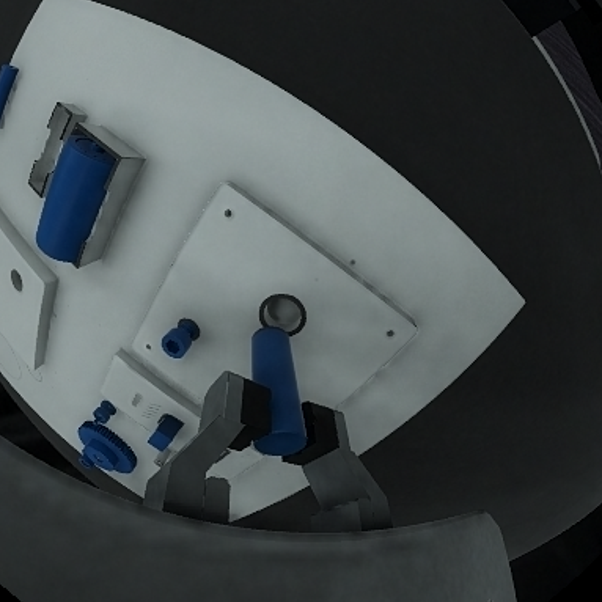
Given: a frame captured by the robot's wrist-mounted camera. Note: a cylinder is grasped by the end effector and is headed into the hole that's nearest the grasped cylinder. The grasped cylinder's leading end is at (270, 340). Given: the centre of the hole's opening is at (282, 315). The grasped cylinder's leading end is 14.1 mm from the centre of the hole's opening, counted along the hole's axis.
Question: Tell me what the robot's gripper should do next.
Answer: Tilt the cylinder's tail end 15° to the left and 6° nearer to the camera, pivoting on its leading end. Move the cylinder 1 mm to the right and 5 mm nearer to the camera. Then guide it straight in.
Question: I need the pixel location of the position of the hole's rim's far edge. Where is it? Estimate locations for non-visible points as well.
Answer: (276, 331)
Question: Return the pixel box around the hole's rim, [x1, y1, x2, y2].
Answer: [263, 298, 301, 332]
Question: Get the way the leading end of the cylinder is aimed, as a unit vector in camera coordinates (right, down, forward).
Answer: [-0.09, -0.43, 0.90]
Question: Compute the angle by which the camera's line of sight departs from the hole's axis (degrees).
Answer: 27°
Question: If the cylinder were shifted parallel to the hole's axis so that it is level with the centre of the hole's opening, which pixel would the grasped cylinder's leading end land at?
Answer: (276, 324)
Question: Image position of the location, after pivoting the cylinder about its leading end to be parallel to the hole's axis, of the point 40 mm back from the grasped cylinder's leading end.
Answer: (247, 404)
